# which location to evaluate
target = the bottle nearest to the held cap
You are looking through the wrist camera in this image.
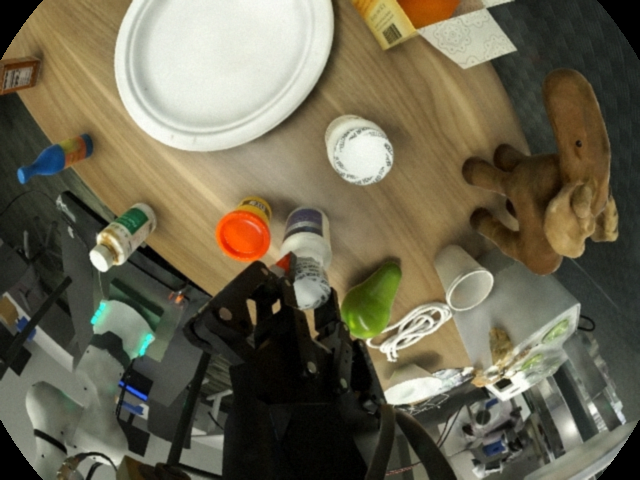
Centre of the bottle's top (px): [304, 272]
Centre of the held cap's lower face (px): [304, 278]
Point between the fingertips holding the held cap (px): [306, 276]
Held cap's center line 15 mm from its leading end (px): [304, 291]
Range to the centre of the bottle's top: 20.7 cm
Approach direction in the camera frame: [-0.01, -0.52, 0.85]
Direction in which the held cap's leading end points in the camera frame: [-0.02, -0.51, 0.86]
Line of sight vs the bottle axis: 39°
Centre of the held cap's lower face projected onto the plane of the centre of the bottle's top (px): [304, 276]

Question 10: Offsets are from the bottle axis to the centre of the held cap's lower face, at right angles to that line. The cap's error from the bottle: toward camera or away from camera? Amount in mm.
Away from camera, 5 mm.

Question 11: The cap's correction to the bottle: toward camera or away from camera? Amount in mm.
Toward camera, 5 mm.
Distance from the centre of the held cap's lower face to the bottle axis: 5 mm
